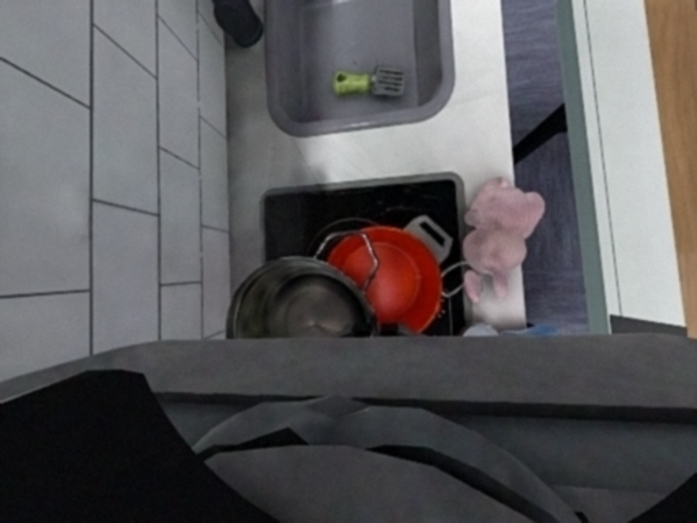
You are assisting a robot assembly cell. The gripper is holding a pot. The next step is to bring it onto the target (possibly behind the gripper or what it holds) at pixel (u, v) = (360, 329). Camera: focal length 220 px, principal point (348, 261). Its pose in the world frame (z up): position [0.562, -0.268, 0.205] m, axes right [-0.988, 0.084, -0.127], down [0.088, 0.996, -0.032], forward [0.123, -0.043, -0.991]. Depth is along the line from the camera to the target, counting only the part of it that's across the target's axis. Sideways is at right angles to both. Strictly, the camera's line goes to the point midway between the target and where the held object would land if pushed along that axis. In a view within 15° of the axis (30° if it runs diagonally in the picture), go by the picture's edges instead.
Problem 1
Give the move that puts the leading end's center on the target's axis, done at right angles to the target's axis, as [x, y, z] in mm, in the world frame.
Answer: [-28.0, 17.7, 0.0]

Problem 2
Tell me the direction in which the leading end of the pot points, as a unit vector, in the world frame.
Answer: [-0.10, -0.08, -0.99]

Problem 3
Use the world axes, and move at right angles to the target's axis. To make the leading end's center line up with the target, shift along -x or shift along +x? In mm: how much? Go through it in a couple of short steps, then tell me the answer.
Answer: Move right ≈ 33.0 mm, along [-0.81, 0.59, 0.00]
Move to the far side ≈ -2.2 mm, along [0.59, 0.81, 0.00]
x: 33.0 × -0.81 + -2.2 × 0.59 = -28.0 mm
Answer: -x, 28.0 mm

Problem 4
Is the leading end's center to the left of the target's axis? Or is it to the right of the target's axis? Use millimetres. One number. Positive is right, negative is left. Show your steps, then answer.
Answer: Leading end at (315, 324), target at (360, 329)
Gap along the axis ≈ 45.8 mm
Pushed straight on, it lands at (329, 311)
Its miss has a component of 36.3 px left
Scale that way ≈ 1.1 px/mm
Offset = 36.3 / 1.1 = 33.0 mm
Answer: -33.0

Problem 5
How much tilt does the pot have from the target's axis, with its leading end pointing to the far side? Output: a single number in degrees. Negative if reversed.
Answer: -7

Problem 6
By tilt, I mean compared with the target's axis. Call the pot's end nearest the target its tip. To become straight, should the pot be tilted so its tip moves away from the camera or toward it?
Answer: It should be tilted so its tip moves away from the camera.

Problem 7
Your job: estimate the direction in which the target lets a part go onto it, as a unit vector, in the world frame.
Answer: [0.00, 0.00, -1.00]

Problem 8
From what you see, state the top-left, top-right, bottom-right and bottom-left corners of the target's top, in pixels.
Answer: (263, 195), (456, 178), (475, 486), (271, 471)

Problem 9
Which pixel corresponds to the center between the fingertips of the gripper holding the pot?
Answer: (376, 334)

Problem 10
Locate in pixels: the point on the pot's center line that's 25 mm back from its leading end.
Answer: (300, 337)

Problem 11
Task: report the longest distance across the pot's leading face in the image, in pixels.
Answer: 112 px

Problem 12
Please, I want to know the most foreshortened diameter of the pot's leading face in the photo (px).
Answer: 102 px

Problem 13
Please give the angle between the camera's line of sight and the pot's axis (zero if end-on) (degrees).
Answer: 28°

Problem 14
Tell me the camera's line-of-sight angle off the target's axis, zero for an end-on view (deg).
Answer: 16°

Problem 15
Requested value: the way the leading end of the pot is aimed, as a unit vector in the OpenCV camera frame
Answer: [0.22, -0.06, 0.97]

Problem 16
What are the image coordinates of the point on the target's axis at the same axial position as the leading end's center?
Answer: (356, 347)
